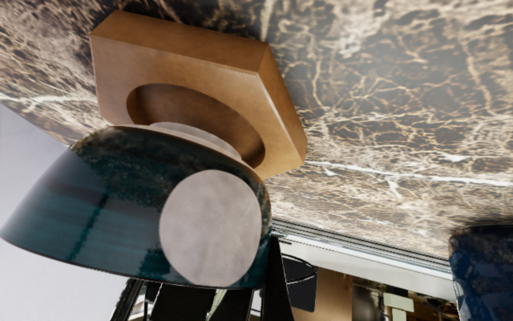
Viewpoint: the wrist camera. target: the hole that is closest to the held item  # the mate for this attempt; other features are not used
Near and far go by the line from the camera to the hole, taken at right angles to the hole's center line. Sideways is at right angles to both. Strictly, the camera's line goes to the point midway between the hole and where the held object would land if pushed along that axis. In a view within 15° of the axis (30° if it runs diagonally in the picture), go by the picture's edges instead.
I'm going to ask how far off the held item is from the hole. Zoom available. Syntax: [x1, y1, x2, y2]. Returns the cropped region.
[50, 0, 370, 320]
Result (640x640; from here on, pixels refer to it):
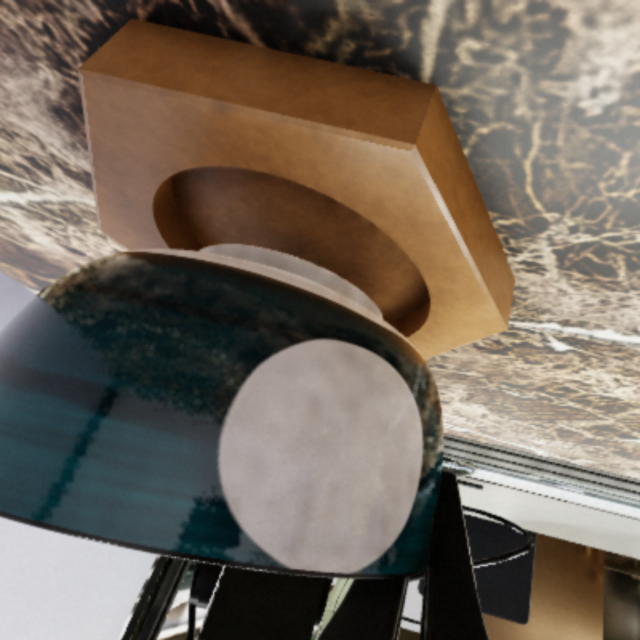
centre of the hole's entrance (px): [297, 279]
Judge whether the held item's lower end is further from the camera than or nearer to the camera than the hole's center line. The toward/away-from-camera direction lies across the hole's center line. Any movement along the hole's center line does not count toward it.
further
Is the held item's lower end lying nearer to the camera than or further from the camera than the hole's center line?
further
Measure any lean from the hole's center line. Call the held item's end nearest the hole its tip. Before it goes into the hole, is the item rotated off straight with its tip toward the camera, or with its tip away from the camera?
It's rotated with its tip toward the camera.
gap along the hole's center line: 4 mm
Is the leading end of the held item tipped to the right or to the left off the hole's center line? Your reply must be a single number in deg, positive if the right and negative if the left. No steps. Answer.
-3.4
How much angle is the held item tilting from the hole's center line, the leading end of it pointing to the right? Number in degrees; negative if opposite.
-3.4
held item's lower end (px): [292, 297]
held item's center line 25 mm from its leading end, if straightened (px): [260, 369]
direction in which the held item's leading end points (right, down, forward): [0.22, -0.90, 0.37]
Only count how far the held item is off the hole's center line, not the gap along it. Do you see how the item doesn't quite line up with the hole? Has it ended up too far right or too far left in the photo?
It's ended up too far right.
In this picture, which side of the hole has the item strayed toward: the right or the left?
It has strayed toward the right.
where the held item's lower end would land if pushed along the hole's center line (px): [297, 286]
